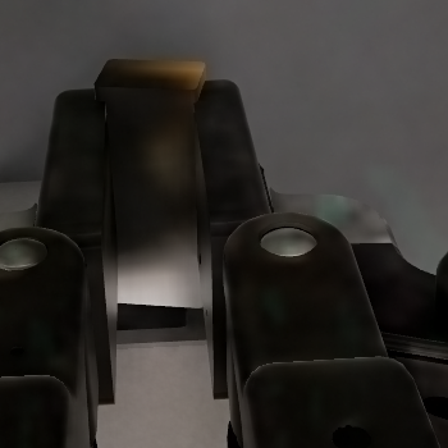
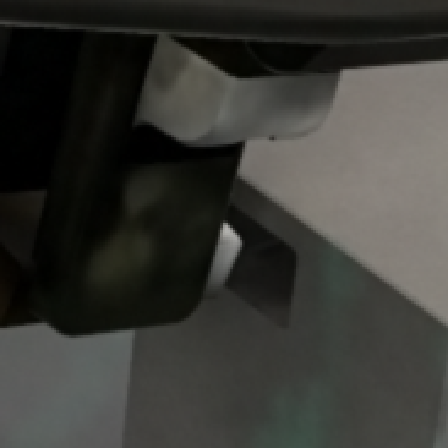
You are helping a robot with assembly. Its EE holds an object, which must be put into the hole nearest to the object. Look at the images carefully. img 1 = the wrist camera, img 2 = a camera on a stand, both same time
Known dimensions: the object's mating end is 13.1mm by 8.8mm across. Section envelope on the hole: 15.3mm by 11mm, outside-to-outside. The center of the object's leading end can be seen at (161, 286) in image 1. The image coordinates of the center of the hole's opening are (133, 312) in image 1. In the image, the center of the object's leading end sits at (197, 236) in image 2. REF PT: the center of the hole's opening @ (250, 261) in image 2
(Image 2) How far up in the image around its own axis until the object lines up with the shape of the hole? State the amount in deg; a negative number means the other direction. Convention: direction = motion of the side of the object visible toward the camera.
10.4

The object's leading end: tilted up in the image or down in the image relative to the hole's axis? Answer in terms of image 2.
Down

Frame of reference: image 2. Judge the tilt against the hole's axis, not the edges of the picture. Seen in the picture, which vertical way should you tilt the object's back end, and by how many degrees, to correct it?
Down, 8.8°

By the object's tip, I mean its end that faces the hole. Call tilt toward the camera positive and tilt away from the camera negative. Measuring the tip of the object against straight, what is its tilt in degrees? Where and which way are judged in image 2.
-6.7°

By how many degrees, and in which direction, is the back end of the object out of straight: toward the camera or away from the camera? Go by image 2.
6.7°, toward the camera

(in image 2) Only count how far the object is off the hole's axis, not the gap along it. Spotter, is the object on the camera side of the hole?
No

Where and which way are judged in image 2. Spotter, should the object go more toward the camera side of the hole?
Yes

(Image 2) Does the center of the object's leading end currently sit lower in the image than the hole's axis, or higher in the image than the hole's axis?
Higher

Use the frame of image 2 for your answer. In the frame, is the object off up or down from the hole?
up
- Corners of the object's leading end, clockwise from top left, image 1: (121, 266), (212, 271), (204, 309), (108, 302)
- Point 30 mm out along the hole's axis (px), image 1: (120, 104)
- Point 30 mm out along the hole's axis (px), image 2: (40, 334)
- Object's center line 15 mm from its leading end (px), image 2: (95, 248)
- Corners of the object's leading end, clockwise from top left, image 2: (178, 171), (243, 241), (216, 301), (151, 230)
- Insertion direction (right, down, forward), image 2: [0.69, -0.29, 0.66]
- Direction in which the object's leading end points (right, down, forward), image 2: [0.66, -0.12, 0.74]
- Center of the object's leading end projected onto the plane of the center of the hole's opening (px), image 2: (229, 225)
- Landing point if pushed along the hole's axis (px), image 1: (163, 318)

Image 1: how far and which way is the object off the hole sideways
4 mm right

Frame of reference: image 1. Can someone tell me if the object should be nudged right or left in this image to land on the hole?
It should be nudged left.
